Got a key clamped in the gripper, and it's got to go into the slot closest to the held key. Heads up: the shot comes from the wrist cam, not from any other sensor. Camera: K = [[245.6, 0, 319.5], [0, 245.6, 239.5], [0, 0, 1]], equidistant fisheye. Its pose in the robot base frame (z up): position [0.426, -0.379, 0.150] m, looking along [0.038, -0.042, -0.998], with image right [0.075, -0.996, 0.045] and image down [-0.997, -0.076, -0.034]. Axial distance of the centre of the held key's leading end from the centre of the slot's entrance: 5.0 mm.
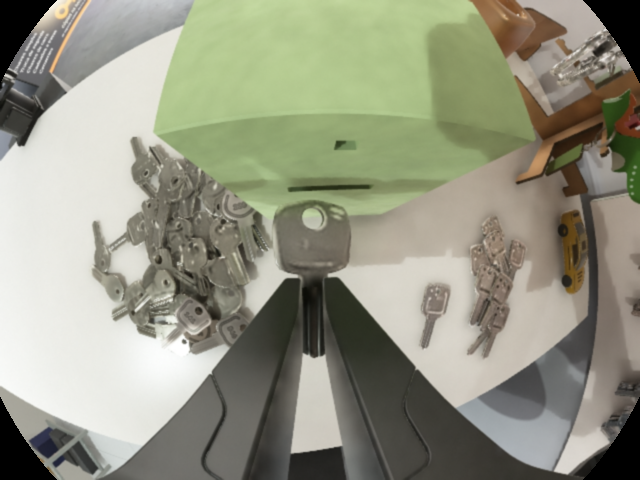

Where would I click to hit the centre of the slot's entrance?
(331, 187)
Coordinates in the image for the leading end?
(312, 200)
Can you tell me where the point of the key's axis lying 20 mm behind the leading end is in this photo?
(313, 269)
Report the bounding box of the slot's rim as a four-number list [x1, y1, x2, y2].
[287, 184, 375, 192]
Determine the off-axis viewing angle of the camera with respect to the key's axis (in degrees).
77
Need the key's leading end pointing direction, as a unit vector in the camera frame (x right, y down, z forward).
[-0.02, -1.00, 0.07]
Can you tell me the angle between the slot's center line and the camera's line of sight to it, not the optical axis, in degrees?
76
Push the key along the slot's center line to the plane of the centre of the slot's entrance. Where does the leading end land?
(311, 183)
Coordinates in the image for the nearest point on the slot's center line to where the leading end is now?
(331, 203)
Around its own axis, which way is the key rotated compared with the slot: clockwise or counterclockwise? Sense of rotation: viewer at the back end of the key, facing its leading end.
Clockwise
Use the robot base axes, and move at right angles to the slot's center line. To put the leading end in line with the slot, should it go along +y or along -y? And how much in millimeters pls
6.3 mm -y
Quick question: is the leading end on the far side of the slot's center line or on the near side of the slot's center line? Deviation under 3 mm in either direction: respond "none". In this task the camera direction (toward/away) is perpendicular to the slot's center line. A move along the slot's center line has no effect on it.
Near side
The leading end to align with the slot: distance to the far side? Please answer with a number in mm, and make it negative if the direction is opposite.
6.6
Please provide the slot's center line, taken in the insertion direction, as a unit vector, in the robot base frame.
[0.99, 0.13, 0.00]
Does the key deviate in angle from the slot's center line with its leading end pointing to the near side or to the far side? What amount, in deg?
2° to the far side
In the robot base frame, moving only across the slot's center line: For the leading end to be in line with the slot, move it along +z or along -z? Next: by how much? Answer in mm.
6.2 mm -z
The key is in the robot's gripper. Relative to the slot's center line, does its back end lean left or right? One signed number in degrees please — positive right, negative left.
-2
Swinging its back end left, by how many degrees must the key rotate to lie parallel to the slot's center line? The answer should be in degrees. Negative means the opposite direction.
-2
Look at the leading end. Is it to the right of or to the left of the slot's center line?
Left
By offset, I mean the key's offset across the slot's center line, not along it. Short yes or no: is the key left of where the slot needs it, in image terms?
Yes
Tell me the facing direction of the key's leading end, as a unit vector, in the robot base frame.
[0.99, 0.10, -0.03]
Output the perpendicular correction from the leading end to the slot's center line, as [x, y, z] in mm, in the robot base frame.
[0.8, -6.3, -6.2]
